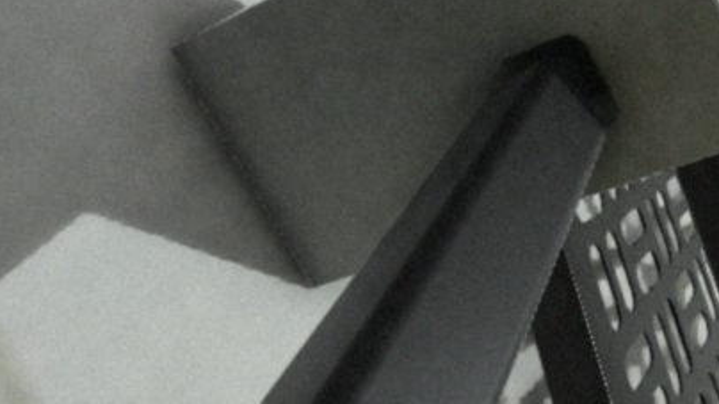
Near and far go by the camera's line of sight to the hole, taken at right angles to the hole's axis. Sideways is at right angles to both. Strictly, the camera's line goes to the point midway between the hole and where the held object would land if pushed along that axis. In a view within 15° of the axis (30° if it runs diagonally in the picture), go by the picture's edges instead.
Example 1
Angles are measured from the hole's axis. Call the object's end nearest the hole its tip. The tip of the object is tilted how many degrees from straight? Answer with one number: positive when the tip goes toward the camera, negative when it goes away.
+3.7°

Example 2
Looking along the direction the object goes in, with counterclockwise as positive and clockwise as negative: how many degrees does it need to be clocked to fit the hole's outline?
-10.7°

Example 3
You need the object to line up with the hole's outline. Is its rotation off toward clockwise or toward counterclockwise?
It's off toward counterclockwise.

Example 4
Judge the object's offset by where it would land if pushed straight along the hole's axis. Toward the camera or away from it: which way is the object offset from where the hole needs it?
Away

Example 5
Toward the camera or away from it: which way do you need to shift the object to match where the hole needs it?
Toward
